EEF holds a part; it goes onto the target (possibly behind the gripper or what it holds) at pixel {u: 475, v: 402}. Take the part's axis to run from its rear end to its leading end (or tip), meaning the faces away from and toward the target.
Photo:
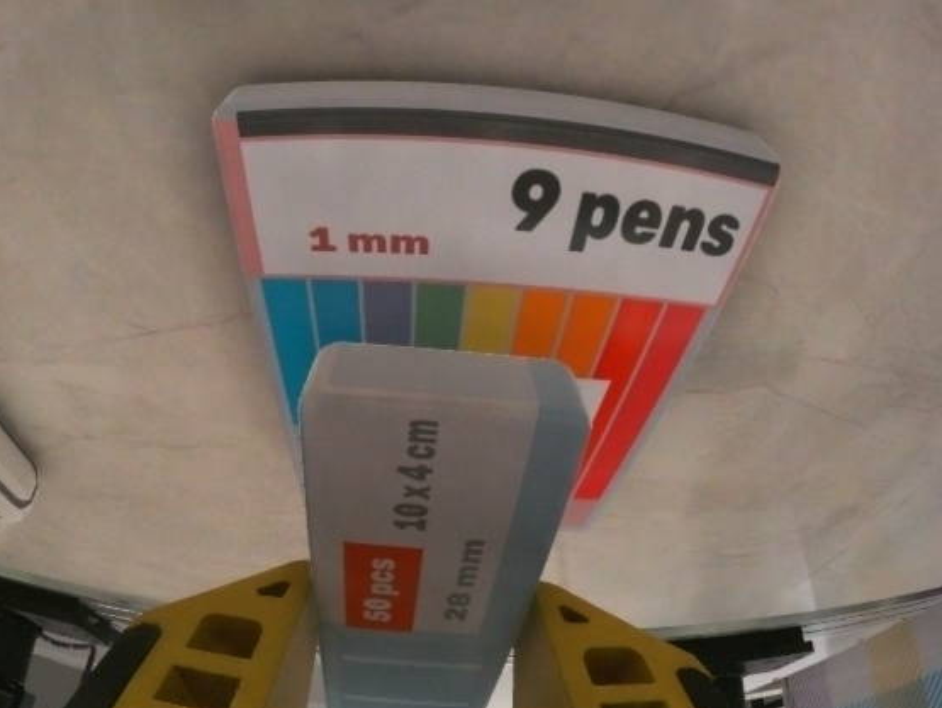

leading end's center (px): [421, 571]
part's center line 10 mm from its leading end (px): [419, 612]
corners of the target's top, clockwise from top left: [205, 110], [791, 165], [588, 534], [307, 521]
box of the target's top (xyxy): [205, 110, 791, 534]
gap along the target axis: 40.6 mm
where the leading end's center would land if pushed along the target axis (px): [428, 408]
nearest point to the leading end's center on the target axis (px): [477, 567]
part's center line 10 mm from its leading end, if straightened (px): [418, 619]
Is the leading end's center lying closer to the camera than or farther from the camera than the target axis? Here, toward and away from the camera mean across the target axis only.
farther
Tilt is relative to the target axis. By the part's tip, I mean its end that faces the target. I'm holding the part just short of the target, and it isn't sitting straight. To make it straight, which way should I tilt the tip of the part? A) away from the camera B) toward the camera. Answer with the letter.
B
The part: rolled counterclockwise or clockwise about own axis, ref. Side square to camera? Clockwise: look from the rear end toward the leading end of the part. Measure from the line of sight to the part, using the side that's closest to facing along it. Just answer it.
clockwise
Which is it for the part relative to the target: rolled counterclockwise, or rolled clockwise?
clockwise
